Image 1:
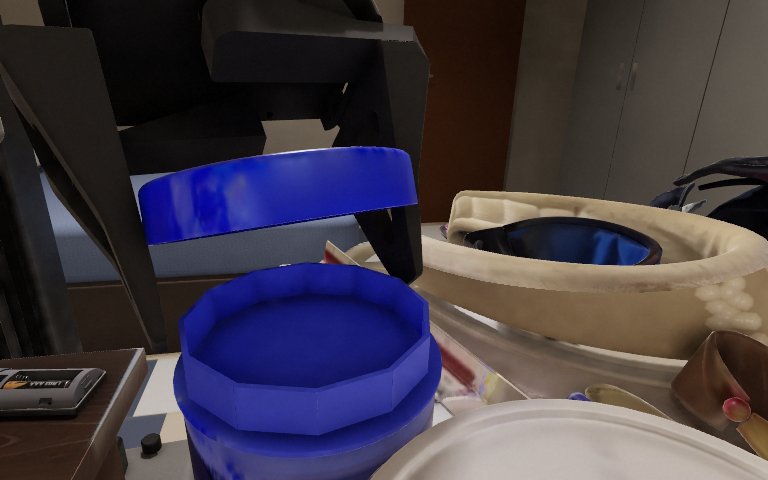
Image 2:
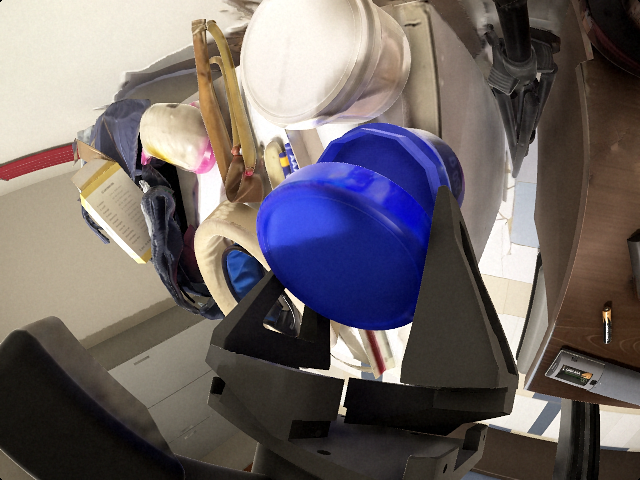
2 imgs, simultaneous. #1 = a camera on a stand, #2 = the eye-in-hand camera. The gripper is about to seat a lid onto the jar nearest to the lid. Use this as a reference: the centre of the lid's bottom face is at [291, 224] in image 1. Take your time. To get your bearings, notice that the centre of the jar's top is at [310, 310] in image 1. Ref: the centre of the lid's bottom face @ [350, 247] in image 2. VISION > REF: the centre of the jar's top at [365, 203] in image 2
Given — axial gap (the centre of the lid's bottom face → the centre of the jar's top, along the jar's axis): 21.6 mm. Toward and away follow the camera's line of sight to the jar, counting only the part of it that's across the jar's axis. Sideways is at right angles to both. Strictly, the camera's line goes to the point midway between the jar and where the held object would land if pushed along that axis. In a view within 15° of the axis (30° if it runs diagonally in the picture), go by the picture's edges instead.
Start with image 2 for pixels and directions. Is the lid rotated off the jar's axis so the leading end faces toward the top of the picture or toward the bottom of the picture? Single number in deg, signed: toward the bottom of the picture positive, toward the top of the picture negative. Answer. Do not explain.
-20
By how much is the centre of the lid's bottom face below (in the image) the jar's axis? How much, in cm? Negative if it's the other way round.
+1.37
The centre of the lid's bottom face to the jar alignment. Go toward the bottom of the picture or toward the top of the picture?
Up
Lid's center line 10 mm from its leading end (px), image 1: [285, 190]
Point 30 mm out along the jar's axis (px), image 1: [306, 208]
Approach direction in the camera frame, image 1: [-0.03, 0.94, 0.35]
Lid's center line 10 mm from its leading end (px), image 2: [339, 263]
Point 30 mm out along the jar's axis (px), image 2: [326, 220]
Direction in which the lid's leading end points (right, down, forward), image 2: [0.47, -0.61, 0.64]
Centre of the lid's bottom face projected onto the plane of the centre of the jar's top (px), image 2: [374, 232]
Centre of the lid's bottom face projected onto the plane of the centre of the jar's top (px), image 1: [294, 290]
